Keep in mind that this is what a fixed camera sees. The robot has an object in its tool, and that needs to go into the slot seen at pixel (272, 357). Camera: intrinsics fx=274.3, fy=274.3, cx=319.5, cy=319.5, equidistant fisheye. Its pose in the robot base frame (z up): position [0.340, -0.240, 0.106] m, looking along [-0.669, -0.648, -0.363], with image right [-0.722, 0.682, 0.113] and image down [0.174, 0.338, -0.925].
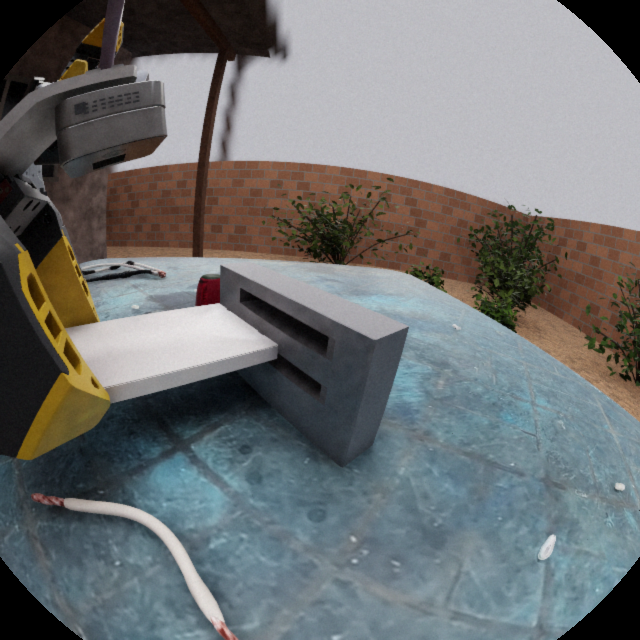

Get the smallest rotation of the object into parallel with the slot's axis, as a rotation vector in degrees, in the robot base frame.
[0, 2, -1]
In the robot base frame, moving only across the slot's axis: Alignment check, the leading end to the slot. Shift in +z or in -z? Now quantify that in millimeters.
-z, 6 mm
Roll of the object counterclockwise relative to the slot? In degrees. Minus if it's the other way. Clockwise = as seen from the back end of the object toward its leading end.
1
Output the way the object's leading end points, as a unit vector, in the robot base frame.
[-1.00, -0.01, -0.03]
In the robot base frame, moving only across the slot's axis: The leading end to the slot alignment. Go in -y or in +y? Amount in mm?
+y, 30 mm
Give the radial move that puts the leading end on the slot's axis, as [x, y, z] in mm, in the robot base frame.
[0.0, 30.4, -6.0]
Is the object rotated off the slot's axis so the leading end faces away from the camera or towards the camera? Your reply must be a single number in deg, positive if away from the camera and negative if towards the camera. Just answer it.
1
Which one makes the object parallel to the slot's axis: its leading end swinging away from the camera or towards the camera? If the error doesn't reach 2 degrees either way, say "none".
none
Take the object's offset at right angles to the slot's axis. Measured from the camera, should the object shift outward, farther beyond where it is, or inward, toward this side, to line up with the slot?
Inward
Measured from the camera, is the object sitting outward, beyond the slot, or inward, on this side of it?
Outward
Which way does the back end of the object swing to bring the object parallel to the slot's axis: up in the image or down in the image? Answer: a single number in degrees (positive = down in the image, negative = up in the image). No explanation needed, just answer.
1
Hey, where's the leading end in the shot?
(244, 326)
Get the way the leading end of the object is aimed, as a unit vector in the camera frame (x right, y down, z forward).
[0.71, -0.15, 0.69]
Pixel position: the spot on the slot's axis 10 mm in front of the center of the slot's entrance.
(256, 362)
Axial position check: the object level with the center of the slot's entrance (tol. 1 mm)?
Yes
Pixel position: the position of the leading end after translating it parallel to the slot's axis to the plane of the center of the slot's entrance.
(244, 326)
